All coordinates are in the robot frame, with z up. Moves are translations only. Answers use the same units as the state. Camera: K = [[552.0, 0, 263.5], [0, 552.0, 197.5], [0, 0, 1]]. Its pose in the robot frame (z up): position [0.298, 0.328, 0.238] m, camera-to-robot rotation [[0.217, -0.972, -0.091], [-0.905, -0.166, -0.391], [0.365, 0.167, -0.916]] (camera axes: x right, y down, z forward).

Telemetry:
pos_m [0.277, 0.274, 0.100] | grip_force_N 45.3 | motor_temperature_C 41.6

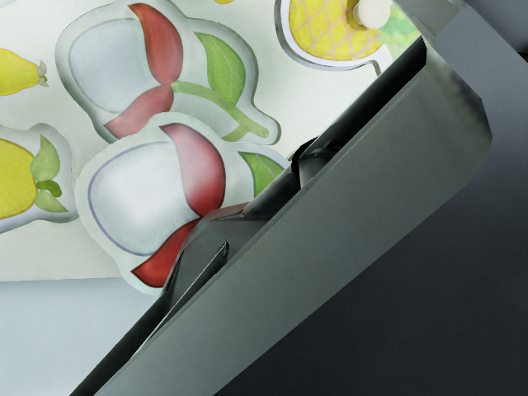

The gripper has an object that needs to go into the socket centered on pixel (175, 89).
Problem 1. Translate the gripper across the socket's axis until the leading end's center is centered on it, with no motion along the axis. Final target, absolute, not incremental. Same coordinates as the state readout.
[0.313, 0.284, 0.100]
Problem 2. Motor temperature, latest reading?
41.6 C
